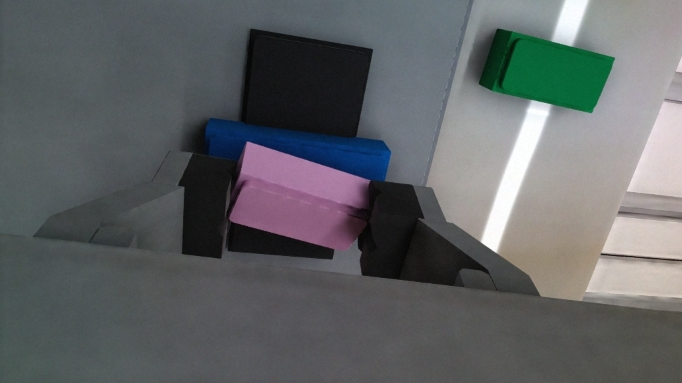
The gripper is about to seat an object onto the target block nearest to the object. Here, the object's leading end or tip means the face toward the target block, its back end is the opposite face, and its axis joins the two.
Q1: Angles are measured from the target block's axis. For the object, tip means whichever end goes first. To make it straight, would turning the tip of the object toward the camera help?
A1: No
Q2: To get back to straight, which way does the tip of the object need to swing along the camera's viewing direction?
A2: Away from the camera
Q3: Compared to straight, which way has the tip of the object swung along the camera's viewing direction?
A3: Toward the camera
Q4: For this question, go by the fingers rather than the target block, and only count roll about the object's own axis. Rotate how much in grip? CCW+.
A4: +13°
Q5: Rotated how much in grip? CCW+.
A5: -13°
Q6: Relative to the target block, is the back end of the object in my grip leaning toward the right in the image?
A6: No
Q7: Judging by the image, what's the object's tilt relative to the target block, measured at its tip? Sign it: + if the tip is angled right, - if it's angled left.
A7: 11°
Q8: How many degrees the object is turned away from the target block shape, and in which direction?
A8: 12° clockwise
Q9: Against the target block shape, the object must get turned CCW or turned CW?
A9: CCW
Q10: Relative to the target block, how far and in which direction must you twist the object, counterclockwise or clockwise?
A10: Twist it 12° counterclockwise.
